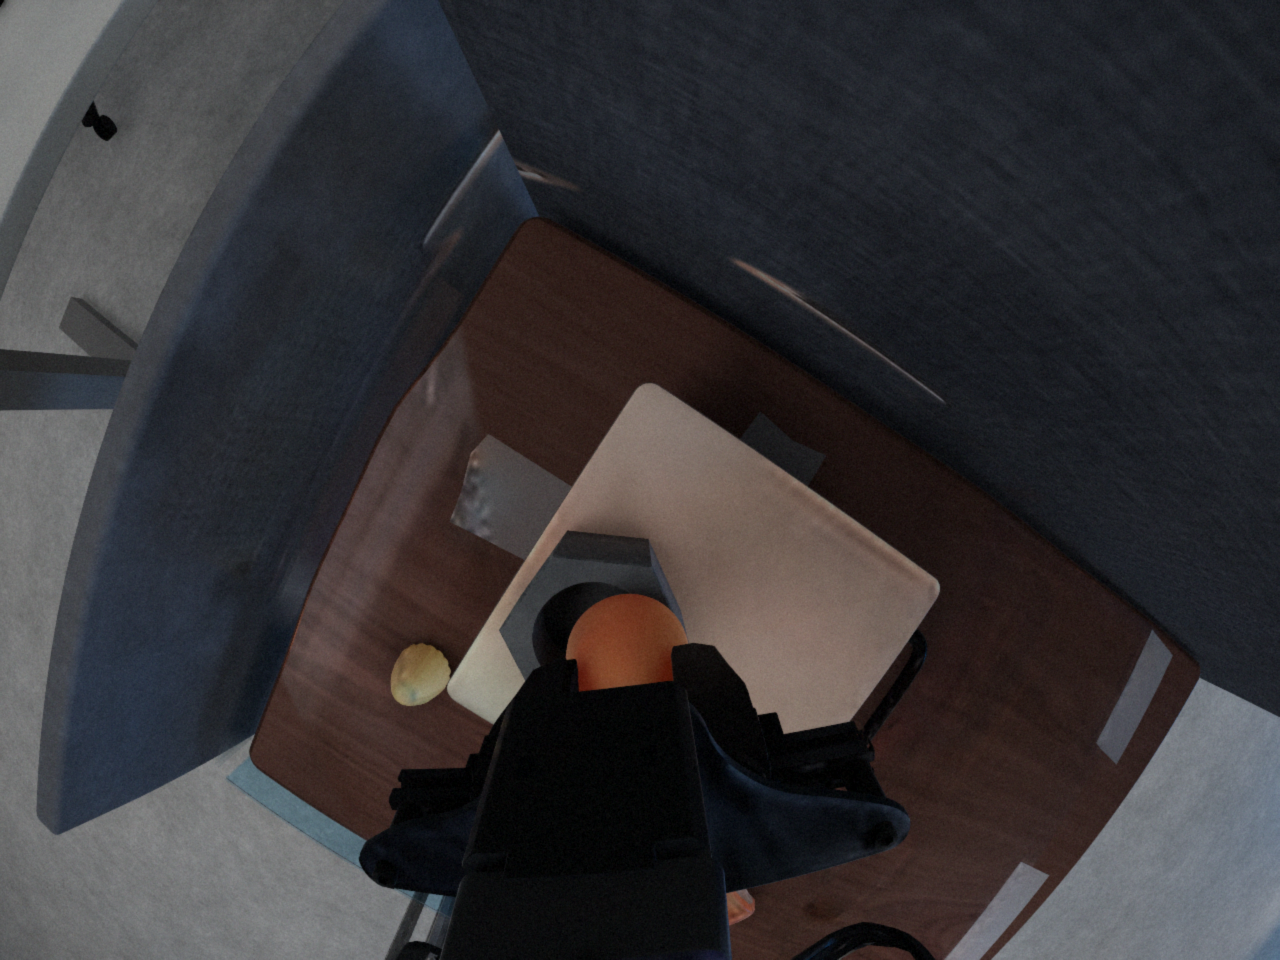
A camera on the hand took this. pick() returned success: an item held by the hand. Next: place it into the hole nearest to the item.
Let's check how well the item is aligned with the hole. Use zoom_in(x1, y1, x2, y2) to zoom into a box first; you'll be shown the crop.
zoom_in(480, 480, 800, 800)
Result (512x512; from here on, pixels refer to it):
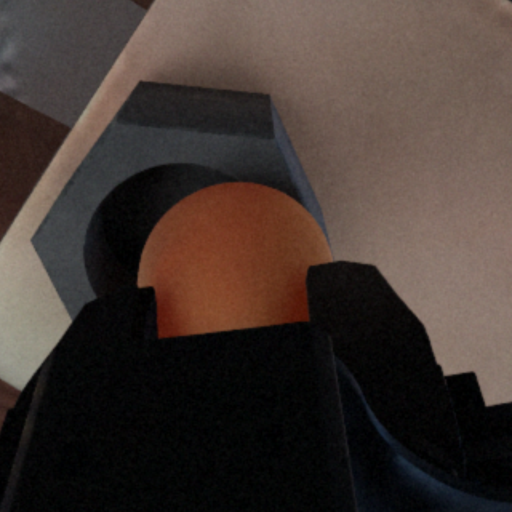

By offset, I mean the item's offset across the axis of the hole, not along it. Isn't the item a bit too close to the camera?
No

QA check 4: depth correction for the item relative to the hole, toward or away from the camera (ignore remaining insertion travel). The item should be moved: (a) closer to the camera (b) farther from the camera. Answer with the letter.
a

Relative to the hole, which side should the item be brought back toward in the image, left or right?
Left

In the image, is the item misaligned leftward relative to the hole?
No
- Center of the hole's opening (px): [182, 259]
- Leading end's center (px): [238, 274]
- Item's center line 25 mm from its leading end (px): [238, 326]
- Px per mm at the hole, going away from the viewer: 4.9
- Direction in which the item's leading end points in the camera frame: [-0.01, -0.09, 1.00]
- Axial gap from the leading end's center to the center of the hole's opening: 1.5 mm
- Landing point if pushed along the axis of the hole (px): [238, 271]
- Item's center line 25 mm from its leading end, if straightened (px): [237, 326]
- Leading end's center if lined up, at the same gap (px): [182, 262]
